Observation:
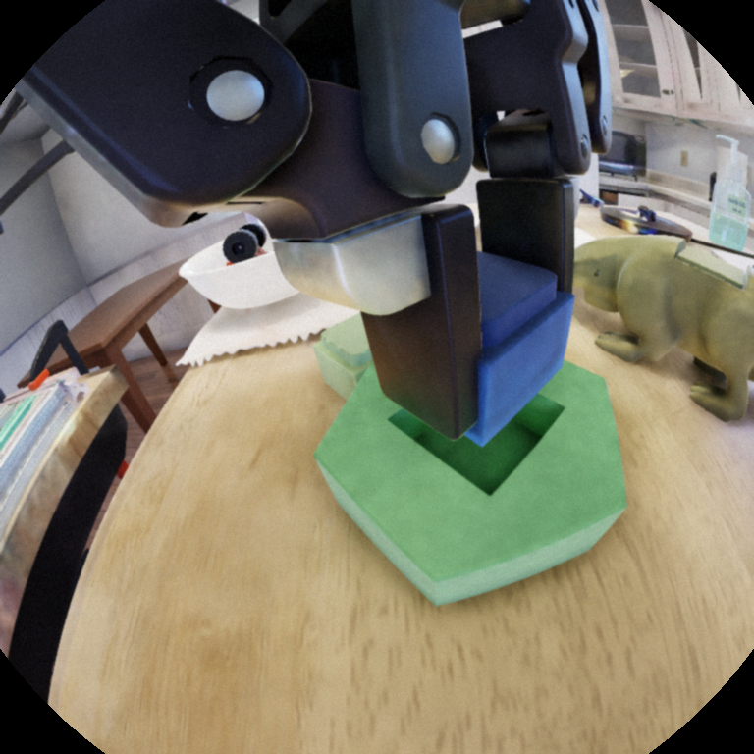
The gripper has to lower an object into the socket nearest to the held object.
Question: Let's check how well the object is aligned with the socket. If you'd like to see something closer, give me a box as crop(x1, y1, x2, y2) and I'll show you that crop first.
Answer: crop(290, 280, 630, 620)
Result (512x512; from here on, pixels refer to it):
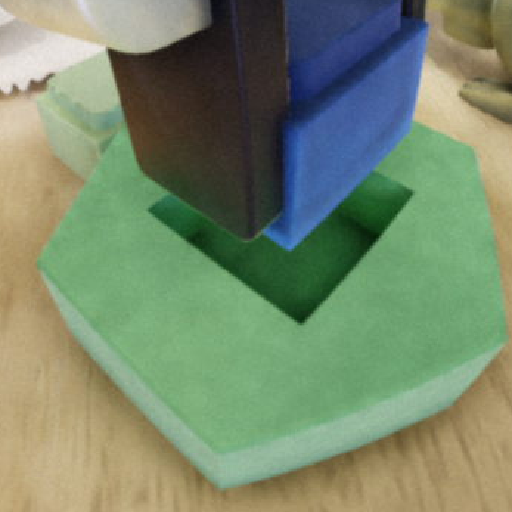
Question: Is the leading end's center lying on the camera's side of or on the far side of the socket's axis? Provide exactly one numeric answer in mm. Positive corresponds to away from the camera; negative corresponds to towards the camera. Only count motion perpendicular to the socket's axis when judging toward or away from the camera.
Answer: +3.7
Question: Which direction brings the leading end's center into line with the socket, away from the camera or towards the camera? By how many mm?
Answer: 3.7 mm towards
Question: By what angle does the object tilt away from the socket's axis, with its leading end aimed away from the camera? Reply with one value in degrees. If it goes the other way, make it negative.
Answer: +2
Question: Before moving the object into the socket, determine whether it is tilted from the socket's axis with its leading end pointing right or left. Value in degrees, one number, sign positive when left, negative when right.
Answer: 0
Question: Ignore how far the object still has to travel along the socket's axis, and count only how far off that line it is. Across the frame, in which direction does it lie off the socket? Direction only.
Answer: left
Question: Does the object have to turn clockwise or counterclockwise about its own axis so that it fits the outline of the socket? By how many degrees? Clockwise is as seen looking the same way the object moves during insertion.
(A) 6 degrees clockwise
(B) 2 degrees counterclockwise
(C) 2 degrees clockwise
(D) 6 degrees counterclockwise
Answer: B
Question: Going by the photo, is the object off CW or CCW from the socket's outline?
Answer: It's off 2° CW.
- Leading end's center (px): [276, 137]
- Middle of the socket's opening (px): [285, 202]
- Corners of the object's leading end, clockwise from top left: [135, 144], [265, 63], [410, 130], [288, 253]
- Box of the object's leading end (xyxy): [135, 63, 410, 253]
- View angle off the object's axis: 51 degrees
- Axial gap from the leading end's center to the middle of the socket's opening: 10.7 mm
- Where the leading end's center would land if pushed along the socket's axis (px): [274, 186]
